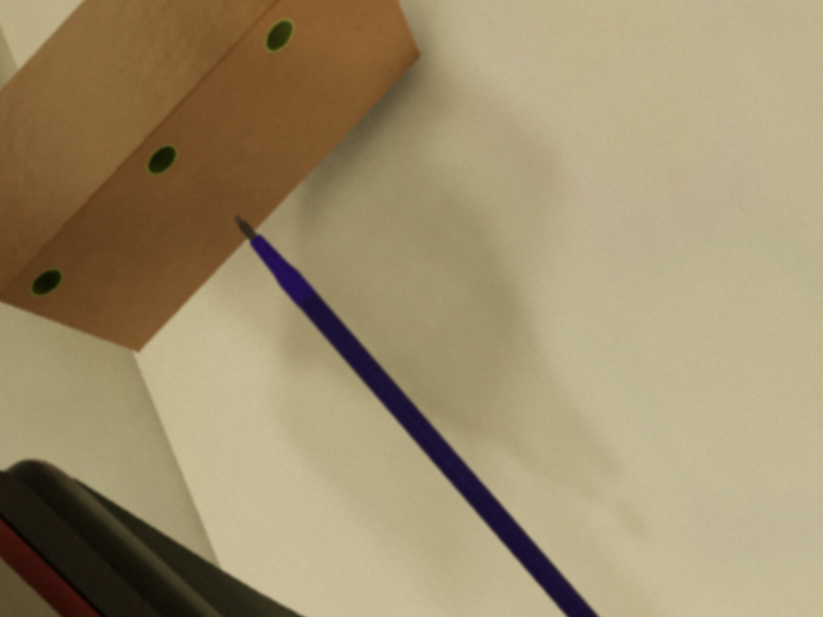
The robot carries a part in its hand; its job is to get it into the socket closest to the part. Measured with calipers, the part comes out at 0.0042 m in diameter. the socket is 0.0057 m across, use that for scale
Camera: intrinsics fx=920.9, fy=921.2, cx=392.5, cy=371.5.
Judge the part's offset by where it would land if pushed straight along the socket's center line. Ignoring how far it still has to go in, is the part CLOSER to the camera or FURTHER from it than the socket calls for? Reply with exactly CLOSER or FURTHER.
FURTHER
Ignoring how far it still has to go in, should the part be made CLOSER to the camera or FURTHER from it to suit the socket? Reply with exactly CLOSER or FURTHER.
CLOSER
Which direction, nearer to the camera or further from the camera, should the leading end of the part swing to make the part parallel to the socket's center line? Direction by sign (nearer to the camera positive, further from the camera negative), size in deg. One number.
-10
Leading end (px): (235, 216)
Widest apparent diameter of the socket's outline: 34 px
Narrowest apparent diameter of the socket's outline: 20 px
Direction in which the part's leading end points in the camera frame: [-0.65, -0.75, 0.11]
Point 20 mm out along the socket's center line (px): (236, 235)
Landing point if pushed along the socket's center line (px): (188, 169)
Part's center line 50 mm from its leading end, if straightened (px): (434, 415)
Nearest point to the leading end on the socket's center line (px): (210, 209)
